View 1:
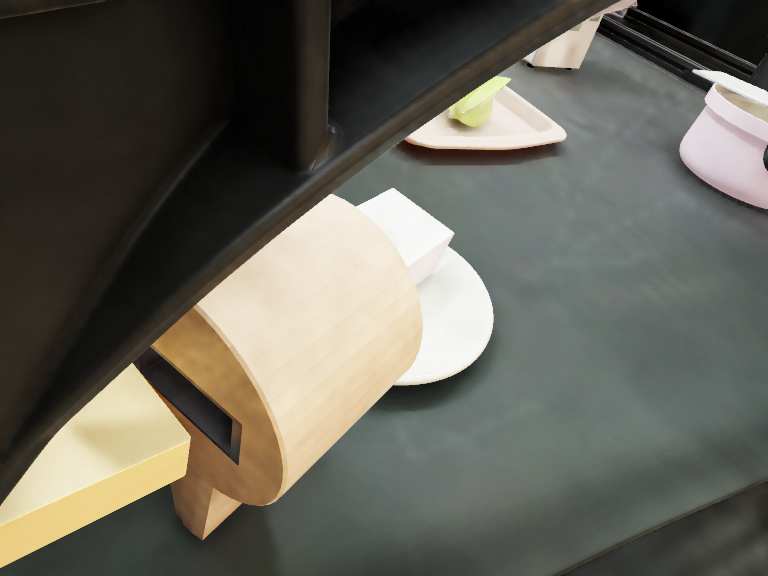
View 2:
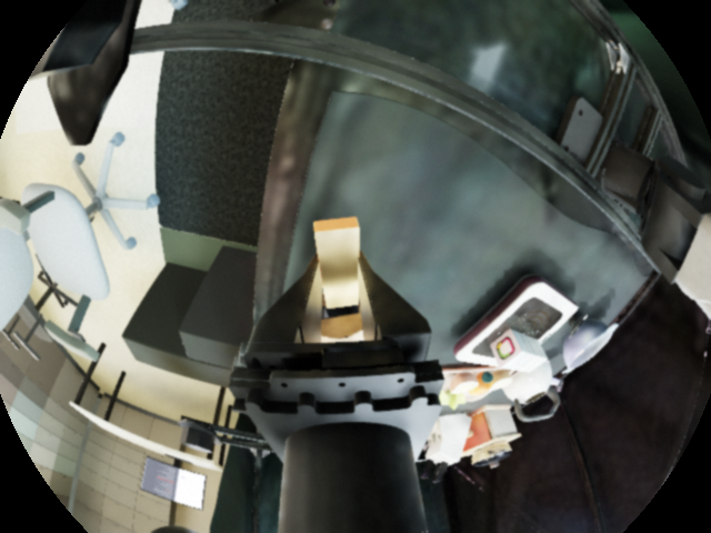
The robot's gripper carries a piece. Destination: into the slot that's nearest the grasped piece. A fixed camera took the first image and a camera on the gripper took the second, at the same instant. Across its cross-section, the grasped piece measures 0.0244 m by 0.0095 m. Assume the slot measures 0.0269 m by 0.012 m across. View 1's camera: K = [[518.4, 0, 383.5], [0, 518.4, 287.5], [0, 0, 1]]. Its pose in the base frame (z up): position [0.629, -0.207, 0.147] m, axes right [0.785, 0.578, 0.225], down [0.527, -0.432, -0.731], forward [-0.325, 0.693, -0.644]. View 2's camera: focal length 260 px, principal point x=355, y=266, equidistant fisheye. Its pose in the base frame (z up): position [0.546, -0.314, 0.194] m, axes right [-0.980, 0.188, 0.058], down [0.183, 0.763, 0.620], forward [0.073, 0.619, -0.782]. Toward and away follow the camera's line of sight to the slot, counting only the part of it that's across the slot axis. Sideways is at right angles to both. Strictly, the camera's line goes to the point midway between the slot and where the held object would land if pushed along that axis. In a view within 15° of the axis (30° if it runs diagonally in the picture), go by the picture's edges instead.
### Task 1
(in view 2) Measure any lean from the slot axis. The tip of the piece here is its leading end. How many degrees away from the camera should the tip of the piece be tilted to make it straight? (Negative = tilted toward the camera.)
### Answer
-12°

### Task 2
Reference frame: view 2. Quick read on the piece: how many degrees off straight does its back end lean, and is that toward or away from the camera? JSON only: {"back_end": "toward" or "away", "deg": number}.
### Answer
{"back_end": "toward", "deg": 12}

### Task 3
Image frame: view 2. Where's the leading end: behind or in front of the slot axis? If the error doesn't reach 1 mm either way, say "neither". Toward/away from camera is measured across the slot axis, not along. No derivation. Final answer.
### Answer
behind

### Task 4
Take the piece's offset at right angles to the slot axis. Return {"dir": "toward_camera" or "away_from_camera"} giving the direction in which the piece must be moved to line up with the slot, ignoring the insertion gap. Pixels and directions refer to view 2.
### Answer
{"dir": "toward_camera"}

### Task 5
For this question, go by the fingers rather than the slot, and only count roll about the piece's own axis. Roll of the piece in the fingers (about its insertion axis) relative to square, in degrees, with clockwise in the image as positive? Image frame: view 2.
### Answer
-6°

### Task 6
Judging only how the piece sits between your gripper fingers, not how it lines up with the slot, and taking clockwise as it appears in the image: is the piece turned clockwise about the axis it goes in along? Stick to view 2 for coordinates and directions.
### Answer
No

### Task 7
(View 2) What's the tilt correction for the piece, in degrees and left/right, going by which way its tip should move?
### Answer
8° right

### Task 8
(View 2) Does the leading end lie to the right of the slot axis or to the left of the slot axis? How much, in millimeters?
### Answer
right, 3 mm

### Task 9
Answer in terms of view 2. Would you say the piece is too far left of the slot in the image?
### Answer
No

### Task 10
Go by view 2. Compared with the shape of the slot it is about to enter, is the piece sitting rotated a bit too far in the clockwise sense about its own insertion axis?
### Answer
No
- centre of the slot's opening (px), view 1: x=182, y=394
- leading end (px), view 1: x=157, y=414
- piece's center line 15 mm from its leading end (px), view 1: x=71, y=447
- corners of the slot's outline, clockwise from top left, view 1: x=135, y=333, x=232, y=419, x=230, y=455, x=140, y=372
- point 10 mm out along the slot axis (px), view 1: x=134, y=426
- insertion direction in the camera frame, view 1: [0.58, -0.43, 0.69]
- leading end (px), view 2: x=341, y=301
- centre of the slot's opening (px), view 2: x=341, y=309
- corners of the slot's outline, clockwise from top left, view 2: x=324, y=306, x=357, y=301, x=358, y=312, x=323, y=318
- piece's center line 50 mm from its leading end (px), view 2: x=338, y=256
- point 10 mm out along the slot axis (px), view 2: x=338, y=300
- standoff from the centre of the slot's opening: 4 mm
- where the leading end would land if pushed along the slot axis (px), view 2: x=343, y=305
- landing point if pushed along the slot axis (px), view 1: x=177, y=400
